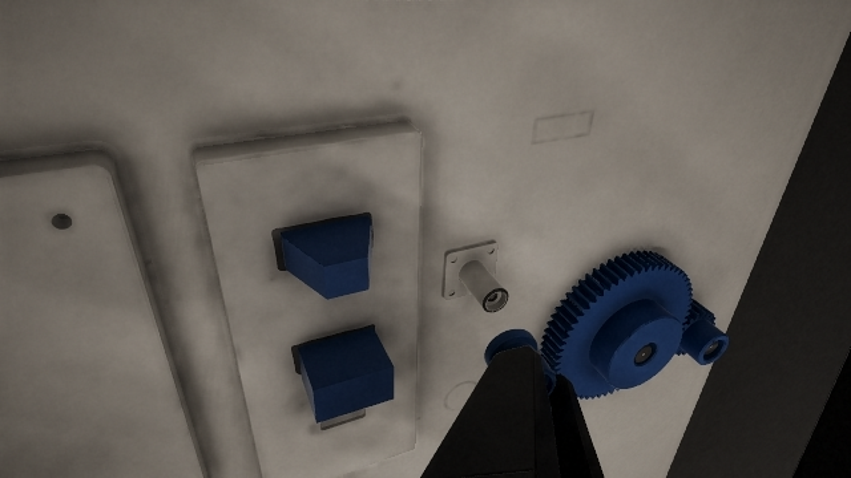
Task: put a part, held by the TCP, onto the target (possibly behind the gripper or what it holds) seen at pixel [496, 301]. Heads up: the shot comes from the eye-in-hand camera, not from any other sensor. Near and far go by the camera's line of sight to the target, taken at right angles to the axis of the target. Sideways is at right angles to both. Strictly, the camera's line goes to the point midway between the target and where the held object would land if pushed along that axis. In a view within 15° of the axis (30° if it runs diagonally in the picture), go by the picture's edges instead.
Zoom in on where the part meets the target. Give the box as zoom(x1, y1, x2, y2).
zoom(430, 240, 570, 380)
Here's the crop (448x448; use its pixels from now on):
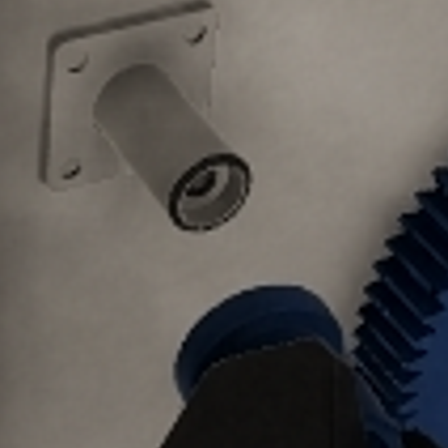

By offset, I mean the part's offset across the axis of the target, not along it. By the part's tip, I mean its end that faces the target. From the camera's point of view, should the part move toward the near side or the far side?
Toward the near side.

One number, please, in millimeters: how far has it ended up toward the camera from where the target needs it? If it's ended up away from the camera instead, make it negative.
-2 mm

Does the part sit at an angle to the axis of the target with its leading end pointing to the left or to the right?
Right

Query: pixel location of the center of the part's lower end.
(252, 347)

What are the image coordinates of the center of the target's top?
(213, 196)

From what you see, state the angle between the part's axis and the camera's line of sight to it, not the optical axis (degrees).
50

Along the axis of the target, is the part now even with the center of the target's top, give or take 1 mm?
No

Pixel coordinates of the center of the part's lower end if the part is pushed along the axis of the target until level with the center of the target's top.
(173, 247)
